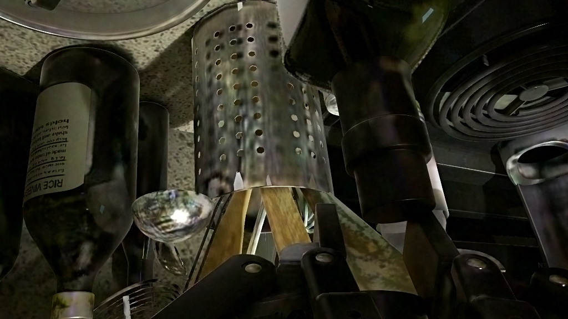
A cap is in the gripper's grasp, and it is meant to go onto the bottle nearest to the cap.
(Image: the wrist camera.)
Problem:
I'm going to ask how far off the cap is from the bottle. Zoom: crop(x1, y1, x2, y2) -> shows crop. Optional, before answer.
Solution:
crop(240, 49, 510, 319)
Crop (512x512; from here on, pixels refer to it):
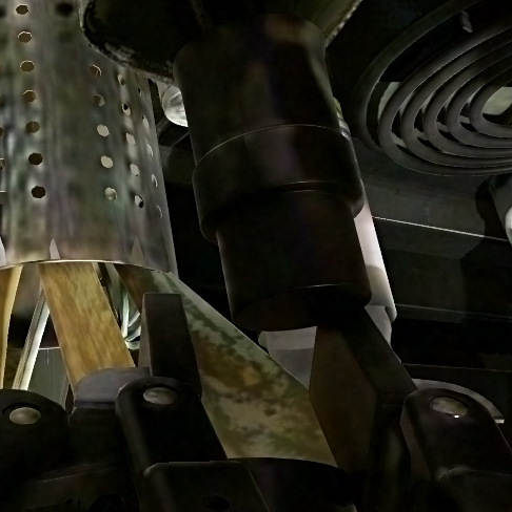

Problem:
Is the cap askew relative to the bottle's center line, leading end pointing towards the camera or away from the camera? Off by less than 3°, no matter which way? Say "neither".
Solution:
away

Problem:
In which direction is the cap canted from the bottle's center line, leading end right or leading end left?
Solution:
right

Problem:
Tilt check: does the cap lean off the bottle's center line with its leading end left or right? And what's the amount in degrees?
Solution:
7° right

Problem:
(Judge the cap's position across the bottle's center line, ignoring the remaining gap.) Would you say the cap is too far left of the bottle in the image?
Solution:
Yes

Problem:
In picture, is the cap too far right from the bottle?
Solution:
No

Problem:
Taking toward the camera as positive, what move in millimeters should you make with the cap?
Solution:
2 mm

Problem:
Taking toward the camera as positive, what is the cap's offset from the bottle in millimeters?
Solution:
-2 mm
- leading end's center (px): (259, 475)
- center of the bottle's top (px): (301, 310)
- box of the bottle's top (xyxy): [233, 285, 373, 332]
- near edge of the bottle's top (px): (300, 288)
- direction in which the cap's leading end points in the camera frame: [0.04, -0.89, 0.46]
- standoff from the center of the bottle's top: 27 mm
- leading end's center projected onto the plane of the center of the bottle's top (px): (232, 325)
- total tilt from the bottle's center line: 9°
